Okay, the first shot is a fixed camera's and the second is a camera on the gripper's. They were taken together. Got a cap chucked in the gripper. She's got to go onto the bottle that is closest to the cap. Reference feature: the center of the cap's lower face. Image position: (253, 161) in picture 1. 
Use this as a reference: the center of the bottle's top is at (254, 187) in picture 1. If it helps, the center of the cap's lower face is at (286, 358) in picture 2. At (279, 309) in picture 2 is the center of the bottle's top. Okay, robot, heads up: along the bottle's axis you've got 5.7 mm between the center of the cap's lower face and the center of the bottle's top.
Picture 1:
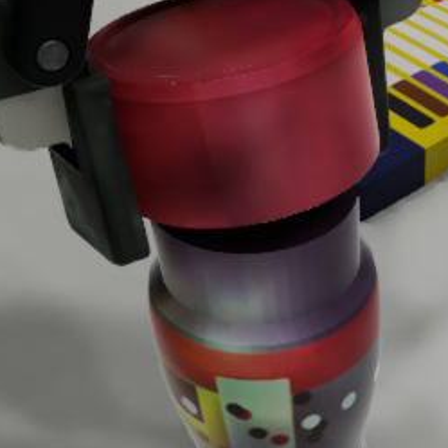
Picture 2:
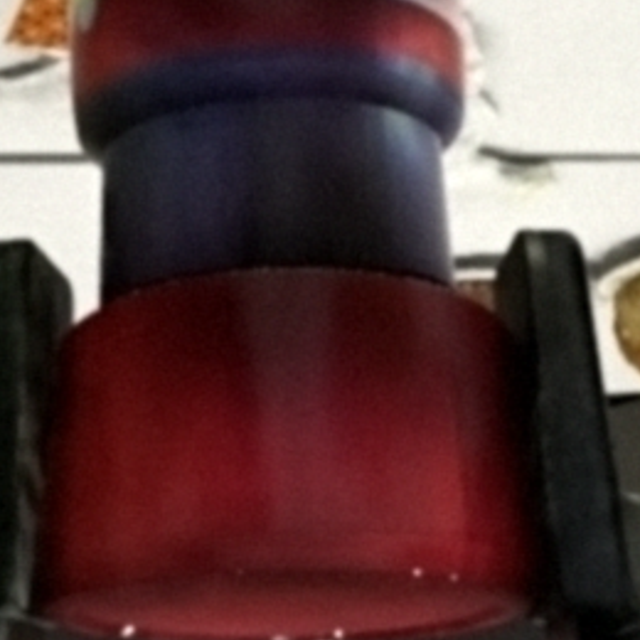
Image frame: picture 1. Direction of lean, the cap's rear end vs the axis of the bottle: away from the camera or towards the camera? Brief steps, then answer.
Leading end at (253, 161)
20 mm back along its center line: (229, 64)
If it were straight, that would be at (243, 69)
The difference has a component of 7.4 px away from the camera
At about 2.68 px/mm, that's 7.4 / 2.68 = 2.8 mm
Its rear end leans asin(2.8 / 20) = 8° that way, so its leading end points towards the camera
Answer: away
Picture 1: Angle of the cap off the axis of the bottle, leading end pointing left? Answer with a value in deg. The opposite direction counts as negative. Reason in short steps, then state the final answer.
Leading end at (253, 161)
20 mm back along its center line: (229, 64)
If it were straight, that would be at (243, 69)
The difference has a component of 13.9 px left
At about 5.56 px/mm, that's 13.9 / 5.56 = 2.5 mm
Its rear end leans asin(2.5 / 20) = 7° that way, so its leading end points right
Answer: -7
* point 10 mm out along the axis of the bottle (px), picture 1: (250, 144)
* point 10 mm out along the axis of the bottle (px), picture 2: (283, 397)
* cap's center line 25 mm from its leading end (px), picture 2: (286, 592)
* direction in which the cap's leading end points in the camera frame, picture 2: [-0.01, -0.84, 0.54]
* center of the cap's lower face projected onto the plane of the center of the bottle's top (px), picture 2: (283, 308)
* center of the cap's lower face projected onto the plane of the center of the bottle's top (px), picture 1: (255, 185)
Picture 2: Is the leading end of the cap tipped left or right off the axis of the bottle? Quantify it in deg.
right, 3°
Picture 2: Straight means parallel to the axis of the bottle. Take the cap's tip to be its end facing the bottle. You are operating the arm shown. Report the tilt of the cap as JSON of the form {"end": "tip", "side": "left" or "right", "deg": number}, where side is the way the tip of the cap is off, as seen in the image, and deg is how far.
{"end": "tip", "side": "right", "deg": 3}
